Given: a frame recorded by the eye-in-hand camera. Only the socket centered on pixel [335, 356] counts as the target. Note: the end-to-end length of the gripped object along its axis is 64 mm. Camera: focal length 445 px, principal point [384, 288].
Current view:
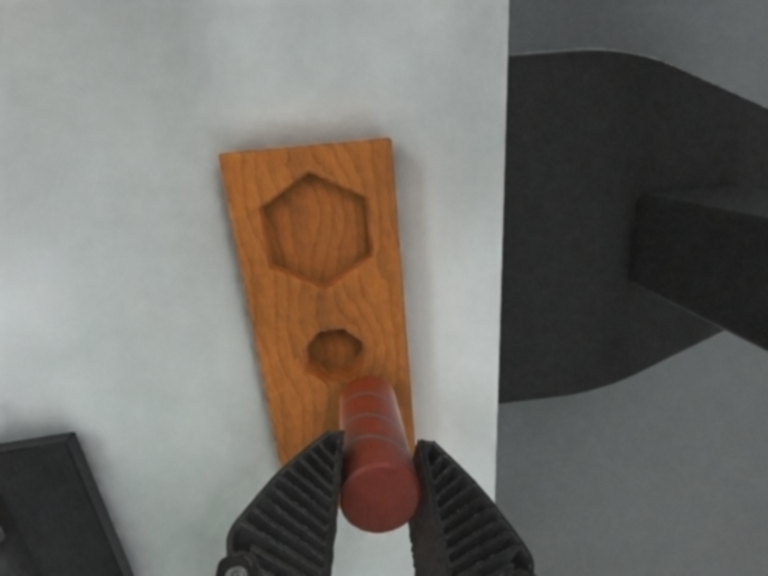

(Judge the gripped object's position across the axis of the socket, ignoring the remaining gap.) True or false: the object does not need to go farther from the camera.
True

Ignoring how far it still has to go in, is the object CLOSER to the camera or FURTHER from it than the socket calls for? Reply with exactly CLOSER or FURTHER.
FURTHER

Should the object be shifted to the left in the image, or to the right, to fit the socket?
It should be shifted to the left.

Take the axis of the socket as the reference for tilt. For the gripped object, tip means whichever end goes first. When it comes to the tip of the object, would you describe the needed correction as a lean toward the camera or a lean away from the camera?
Toward

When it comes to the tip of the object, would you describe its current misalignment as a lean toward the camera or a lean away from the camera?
Away
